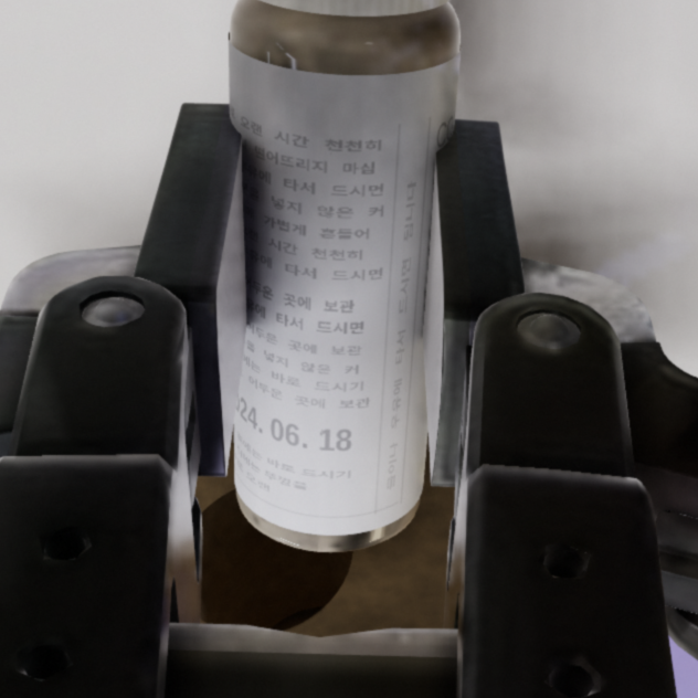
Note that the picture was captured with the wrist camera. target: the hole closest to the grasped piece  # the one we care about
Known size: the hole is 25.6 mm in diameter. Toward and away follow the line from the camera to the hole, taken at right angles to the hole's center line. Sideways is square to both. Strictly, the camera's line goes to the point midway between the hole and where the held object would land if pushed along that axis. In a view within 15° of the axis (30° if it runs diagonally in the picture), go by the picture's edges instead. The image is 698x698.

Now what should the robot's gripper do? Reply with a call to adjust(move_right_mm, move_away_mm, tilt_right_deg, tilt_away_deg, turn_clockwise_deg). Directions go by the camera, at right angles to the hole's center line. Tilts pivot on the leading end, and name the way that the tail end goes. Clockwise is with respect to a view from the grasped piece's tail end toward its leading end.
adjust(-10.6, 7.6, -18, -15, 0)

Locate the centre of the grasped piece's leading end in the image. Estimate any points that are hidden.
(328, 501)

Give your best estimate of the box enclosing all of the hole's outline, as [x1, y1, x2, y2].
[177, 479, 353, 635]

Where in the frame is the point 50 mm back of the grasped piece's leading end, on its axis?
(342, 124)

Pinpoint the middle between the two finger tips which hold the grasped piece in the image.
(338, 191)

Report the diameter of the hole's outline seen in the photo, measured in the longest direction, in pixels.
182 px

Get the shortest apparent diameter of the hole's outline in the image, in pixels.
149 px

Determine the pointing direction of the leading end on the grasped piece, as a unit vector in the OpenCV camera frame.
[-0.05, 0.83, 0.55]

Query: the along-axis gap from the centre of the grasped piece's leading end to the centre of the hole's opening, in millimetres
16.8 mm

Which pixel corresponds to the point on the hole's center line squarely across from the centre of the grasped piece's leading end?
(234, 488)

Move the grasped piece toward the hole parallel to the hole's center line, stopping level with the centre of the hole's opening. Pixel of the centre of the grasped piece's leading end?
(351, 567)
